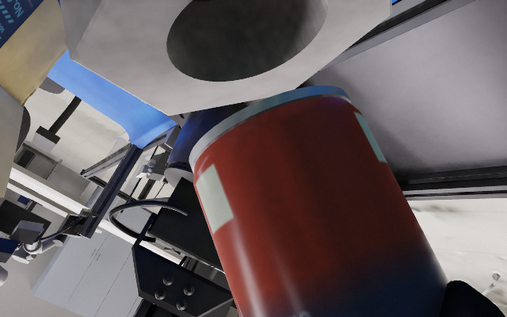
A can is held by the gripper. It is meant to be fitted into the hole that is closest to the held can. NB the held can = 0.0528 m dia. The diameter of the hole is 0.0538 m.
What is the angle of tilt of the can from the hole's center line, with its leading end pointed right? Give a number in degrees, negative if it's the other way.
-5
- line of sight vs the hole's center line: 56°
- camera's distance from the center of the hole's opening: 13.6 cm
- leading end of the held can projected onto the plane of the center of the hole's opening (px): [238, 40]
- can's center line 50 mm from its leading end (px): [341, 299]
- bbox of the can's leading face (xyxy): [189, 85, 347, 173]
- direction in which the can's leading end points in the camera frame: [-0.36, -0.88, 0.30]
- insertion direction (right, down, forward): [-0.29, -0.91, 0.30]
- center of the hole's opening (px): [248, 35]
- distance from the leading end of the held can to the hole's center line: 0.0039 m
